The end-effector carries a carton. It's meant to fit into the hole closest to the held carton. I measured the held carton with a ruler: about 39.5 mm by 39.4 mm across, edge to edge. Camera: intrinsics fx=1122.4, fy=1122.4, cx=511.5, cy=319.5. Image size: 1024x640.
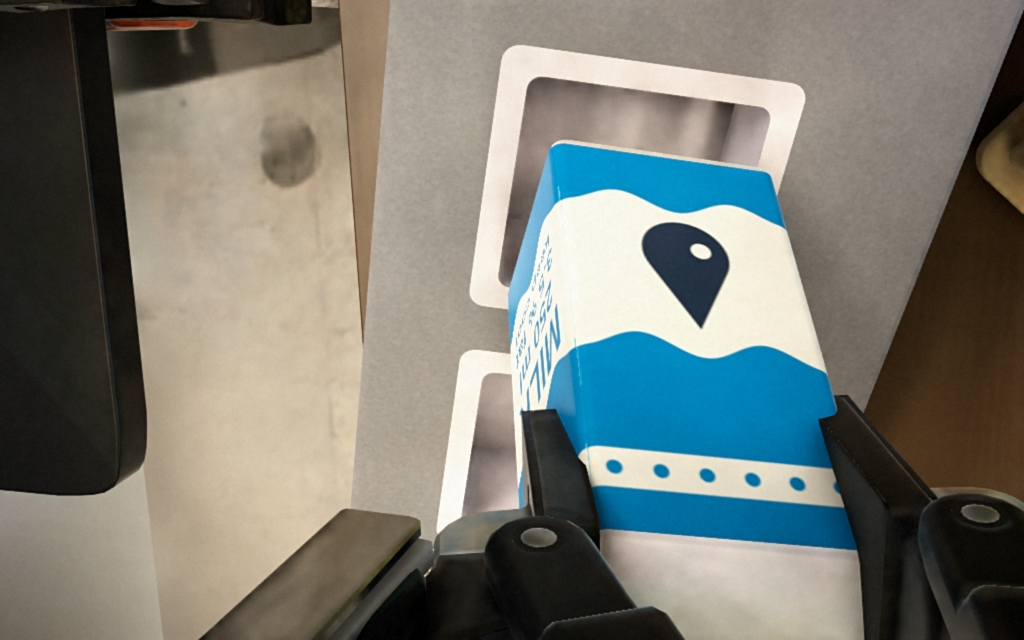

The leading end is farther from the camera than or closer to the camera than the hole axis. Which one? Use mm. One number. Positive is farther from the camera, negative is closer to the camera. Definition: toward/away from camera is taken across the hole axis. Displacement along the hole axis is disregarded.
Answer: -0.4

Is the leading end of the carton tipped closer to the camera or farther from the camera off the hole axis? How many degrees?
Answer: Closer, 15 deg

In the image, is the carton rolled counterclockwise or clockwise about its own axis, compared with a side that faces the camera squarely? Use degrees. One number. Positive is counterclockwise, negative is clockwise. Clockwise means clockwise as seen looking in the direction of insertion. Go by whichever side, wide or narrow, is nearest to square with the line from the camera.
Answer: -22

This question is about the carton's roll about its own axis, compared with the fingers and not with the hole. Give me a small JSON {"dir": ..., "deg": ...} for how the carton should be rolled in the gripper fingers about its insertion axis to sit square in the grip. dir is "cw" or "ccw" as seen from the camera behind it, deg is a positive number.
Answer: {"dir": "ccw", "deg": 12}

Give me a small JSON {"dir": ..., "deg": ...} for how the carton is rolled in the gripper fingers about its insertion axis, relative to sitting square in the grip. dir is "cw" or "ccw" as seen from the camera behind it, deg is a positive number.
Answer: {"dir": "cw", "deg": 12}

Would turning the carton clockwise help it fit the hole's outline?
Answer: No.
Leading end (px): [631, 230]
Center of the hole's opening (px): [628, 202]
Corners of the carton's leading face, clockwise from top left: [551, 133], [769, 162], [698, 311], [507, 290]
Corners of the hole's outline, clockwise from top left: [528, 74], [775, 108], [716, 314], [496, 286]
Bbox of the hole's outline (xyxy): [496, 74, 775, 314]
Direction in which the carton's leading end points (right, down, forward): [-0.04, -0.75, 0.66]
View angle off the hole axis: 28 deg
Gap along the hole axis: 11.4 mm
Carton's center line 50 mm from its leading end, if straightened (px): [656, 398]
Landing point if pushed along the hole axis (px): [627, 200]
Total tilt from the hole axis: 15 deg
